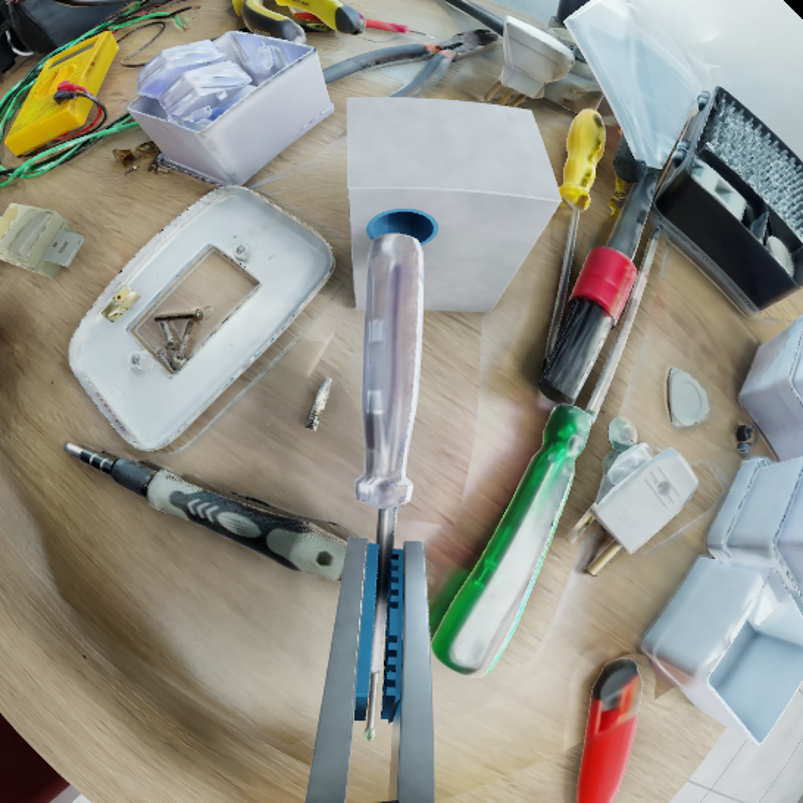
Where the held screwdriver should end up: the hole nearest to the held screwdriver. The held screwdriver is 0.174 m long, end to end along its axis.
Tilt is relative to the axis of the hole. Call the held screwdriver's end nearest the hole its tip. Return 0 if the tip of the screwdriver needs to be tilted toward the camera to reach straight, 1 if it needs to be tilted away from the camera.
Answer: 1
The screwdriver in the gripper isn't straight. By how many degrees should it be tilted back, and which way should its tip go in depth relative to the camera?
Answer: 10°, tip away from the camera
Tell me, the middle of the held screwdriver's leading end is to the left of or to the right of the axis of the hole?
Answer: left
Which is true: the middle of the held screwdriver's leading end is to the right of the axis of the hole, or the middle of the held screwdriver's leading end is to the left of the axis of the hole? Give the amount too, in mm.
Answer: left, 2.1 mm
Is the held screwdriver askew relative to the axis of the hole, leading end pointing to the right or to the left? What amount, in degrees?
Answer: right, 5 degrees
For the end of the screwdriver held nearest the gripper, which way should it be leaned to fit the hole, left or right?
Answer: right
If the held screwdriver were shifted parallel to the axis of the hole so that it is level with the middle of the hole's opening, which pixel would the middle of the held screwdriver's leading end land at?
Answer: (395, 230)
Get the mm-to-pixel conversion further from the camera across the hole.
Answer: 1.8
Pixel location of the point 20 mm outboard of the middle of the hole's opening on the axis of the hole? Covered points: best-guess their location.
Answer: (406, 284)
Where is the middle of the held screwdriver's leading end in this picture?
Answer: (396, 239)
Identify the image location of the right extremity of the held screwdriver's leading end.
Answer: (420, 240)
